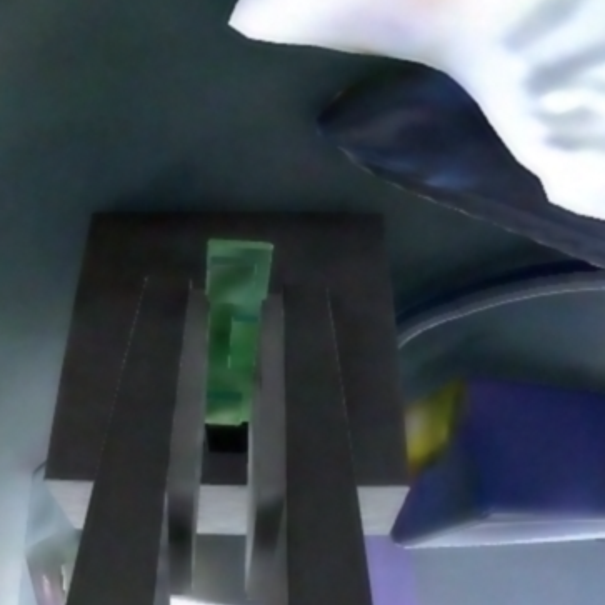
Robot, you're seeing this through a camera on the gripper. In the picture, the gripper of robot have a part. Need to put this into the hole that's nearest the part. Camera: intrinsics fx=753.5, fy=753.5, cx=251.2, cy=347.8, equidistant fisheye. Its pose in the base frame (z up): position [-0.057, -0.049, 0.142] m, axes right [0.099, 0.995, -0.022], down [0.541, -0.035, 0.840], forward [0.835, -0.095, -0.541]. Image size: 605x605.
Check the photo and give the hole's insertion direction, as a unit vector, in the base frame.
[1.00, -0.08, 0.00]
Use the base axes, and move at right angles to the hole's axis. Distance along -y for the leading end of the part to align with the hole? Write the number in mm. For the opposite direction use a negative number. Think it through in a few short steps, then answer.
Move right ≈ 0.5 mm, along [0.08, 0.99, -0.12]
Move farther from the camera ≈ 3.3 mm, along [-0.01, -0.12, -0.99]
y: 0.5 × 0.99 + 3.3 × -0.12 = 0.1 mm
Final answer: -0.1
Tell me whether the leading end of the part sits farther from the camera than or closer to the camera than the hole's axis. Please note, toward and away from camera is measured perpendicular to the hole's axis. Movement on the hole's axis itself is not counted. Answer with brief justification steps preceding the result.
Leading end at (226, 421), hole at (231, 440)
Gap along the axis ≈ 14.3 mm
Pushed straight in, it lands at (230, 456)
Its miss has a component of 15.6 px closer to the camera
Scale that way ≈ 4.69 px/mm
Offset = 15.6 / 4.69 = 3.3 mm
Final answer: Closer
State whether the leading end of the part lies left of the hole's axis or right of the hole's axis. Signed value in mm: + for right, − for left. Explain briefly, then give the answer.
Leading end at (226, 421), hole at (231, 440)
Gap along the axis ≈ 14.3 mm
Pushed straight in, it lands at (230, 456)
Its miss has a component of 2.9 px left
Scale that way ≈ 5.2 px/mm
Offset = 2.9 / 5.2 = 0.6 mm
Final answer: -0.6
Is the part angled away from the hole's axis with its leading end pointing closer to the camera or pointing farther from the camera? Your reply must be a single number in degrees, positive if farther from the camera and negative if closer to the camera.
-8
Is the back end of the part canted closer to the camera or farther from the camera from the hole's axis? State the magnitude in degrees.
8° farther
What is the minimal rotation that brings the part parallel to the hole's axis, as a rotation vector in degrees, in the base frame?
[1, 9, 5]
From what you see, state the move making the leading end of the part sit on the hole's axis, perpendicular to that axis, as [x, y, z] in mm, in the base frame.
[0.0, 0.1, -3.4]
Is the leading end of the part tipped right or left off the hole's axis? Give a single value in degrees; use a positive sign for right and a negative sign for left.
-6
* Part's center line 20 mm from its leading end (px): (232, 345)
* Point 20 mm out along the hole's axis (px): (226, 389)
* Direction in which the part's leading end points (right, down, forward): [-0.07, 0.66, 0.75]
